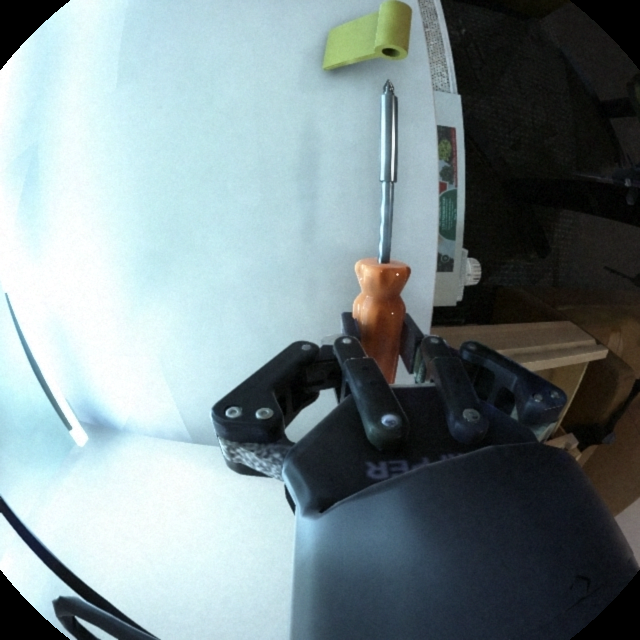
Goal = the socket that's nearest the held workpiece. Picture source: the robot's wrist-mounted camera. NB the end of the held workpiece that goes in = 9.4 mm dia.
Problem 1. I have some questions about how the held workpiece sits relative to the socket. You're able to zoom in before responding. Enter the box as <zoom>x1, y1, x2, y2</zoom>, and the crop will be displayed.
<zoom>310, 0, 440, 130</zoom>
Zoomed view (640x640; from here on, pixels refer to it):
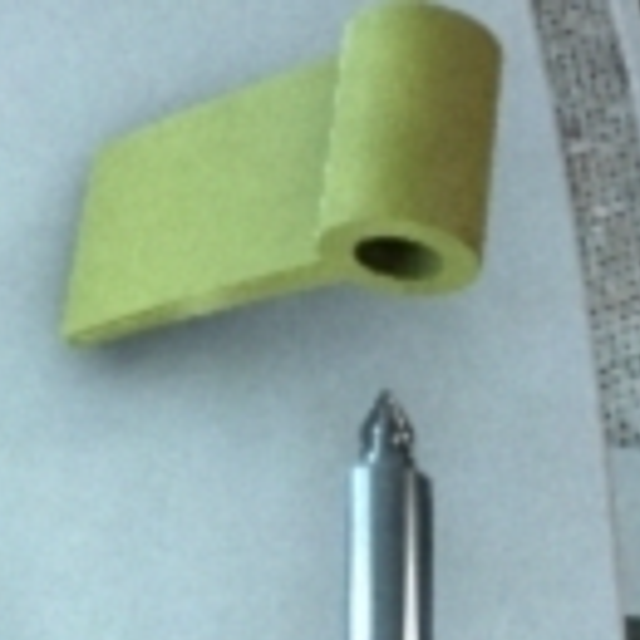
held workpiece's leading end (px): [385, 390]
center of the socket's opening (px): [398, 258]
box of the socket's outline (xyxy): [352, 235, 444, 280]
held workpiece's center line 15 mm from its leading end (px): [387, 509]
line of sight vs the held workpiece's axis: 64.5°
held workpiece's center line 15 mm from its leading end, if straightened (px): [369, 506]
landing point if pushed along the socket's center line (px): [402, 255]
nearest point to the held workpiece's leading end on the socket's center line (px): [380, 392]
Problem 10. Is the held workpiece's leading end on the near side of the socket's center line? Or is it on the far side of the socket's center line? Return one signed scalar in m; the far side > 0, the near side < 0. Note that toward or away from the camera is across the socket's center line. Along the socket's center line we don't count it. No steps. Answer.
-0.0008
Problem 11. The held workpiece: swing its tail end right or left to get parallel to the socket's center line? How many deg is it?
7.5° left
